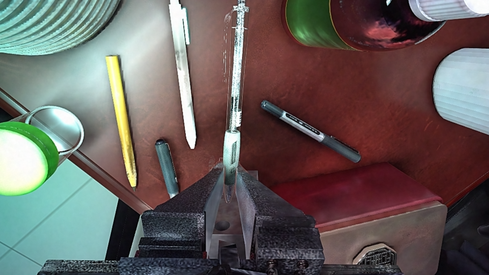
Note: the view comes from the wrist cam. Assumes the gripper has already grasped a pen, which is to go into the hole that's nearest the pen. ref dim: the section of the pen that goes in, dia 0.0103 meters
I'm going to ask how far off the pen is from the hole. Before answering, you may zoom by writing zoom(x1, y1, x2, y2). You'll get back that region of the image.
zoom(180, 150, 300, 270)
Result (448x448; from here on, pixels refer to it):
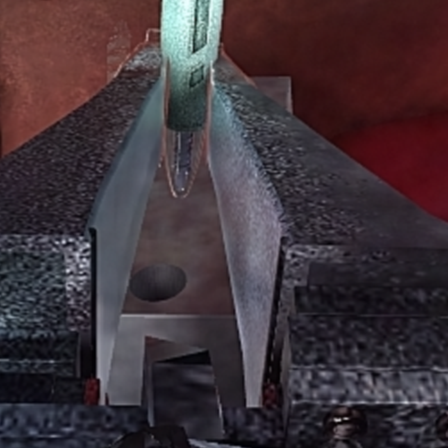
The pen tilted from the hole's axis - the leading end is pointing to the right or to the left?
Left
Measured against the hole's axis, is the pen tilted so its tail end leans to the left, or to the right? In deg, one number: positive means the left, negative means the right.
-9
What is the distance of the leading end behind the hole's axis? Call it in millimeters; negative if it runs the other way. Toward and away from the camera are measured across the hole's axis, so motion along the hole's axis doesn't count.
-2.2
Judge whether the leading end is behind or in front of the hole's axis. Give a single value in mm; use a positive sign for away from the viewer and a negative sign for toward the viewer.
-2.2
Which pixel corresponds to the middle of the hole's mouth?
(158, 282)
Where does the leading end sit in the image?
(179, 195)
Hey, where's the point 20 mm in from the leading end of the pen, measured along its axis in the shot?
(185, 106)
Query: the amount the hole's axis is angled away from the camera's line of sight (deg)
52
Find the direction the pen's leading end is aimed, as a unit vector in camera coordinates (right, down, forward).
[-0.08, 0.94, 0.34]
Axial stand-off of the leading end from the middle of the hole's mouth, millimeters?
22.0 mm
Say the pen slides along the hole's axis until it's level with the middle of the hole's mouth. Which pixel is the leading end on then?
(189, 284)
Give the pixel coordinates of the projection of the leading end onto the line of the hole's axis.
(147, 193)
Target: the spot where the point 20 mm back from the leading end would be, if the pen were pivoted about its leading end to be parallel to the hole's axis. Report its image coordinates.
(169, 107)
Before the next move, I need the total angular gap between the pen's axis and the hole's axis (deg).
9
